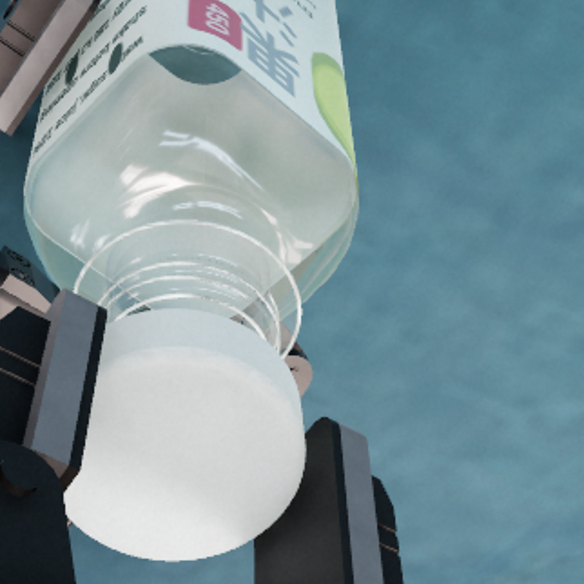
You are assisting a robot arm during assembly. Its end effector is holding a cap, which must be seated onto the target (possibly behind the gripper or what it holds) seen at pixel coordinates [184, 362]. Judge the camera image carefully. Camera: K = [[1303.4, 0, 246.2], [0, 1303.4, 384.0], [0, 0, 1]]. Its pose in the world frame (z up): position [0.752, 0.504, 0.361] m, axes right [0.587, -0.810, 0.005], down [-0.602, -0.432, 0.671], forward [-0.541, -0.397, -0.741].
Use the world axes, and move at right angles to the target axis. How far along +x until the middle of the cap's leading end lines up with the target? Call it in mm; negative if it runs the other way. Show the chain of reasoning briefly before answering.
Move right ≈ 1.2 mm, along [0.53, -0.85, 0.00]
Move to the far side ≈ 20.1 mm, along [-0.85, -0.53, 0.00]
x: 1.2 × 0.53 + 20.1 × -0.85 = -16.4 mm
=> -16.4

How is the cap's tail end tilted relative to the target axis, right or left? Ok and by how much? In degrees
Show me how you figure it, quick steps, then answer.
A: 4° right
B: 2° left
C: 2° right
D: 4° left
Leading end at (174, 418)
10 mm back along its center line: (175, 456)
If it were straight, that would be at (172, 465)
The difference has a component of 2.7 px right
At about 6.79 px/mm, that's 2.7 / 6.79 = 0.4 mm
Its tail end leans asin(0.4 / 10) = 2° that way, so its leading end points left
=> C

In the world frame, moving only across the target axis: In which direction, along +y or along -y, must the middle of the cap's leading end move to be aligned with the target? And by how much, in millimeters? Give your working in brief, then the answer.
Move right ≈ 1.2 mm, along [0.53, -0.85, 0.00]
Move to the far side ≈ 20.1 mm, along [-0.85, -0.53, 0.00]
y: 1.2 × -0.85 + 20.1 × -0.53 = -11.7 mm
=> 11.7 mm -y

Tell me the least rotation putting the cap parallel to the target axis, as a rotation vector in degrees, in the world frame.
[3, -9, 0]

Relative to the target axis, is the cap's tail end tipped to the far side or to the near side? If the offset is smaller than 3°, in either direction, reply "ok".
Near side

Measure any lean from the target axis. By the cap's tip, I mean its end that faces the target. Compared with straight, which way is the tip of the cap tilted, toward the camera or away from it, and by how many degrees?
Away from the camera, 10°

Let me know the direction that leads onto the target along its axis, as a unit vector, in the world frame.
[0.00, 0.00, -1.00]

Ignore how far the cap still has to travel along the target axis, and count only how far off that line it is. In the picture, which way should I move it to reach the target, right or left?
right

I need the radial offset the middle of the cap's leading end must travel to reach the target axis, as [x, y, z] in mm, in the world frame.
[-16.4, -11.6, 0.0]

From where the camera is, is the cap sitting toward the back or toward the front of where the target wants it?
front

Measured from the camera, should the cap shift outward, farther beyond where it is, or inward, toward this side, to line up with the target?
Outward

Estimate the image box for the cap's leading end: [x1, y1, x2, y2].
[46, 308, 300, 518]

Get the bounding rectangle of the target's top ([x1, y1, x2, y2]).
[97, 293, 271, 425]

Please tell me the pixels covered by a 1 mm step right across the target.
5.4

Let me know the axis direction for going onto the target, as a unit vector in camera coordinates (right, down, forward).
[-0.01, -0.67, 0.74]

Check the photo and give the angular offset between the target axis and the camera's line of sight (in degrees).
41

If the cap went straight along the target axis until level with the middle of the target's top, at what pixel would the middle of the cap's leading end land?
(181, 275)
